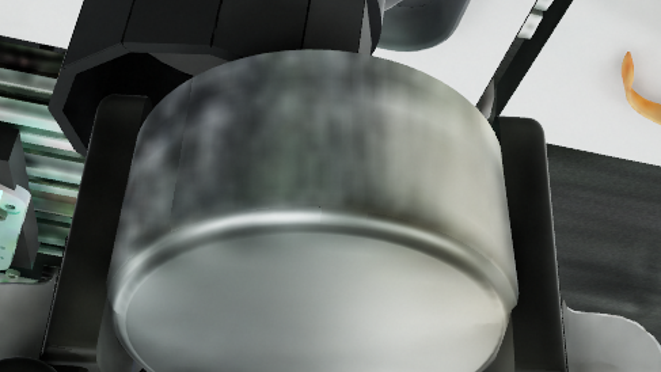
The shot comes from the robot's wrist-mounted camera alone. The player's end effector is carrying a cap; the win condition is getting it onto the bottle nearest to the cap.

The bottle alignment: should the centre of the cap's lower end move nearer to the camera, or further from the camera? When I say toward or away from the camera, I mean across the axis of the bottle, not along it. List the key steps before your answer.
Leading end at [318, 179], bottle at [203, 137]
Gap along the axis ≈ 6.0 mm
Pushed straight on, it lands at [324, 142]
Its miss has a component of 17.4 px nearer to the camera
Scale that way ≈ 3.63 px/mm
Offset = 17.4 / 3.63 = 4.8 mm
Final answer: further
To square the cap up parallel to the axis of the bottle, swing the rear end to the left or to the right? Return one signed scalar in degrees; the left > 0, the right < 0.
4
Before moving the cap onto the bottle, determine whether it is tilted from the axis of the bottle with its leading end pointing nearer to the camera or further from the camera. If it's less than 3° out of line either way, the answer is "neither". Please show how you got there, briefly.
If it were straight, the cap would be seen about 61° from end-on
It's seen about 52° from end-on
Its rear end leans 61 - 52 = 9° nearer to the camera, so its leading end points further from the camera
Final answer: further
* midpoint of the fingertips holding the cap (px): [323, 128]
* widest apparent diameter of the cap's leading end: 370 px
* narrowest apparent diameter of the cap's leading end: 229 px
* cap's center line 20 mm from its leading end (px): [314, 307]
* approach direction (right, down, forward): [0.11, -0.85, 0.52]
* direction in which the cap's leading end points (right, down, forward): [0.00, -0.76, 0.64]
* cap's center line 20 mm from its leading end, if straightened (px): [298, 317]
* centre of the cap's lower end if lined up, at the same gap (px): [195, 173]
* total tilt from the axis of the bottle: 10°
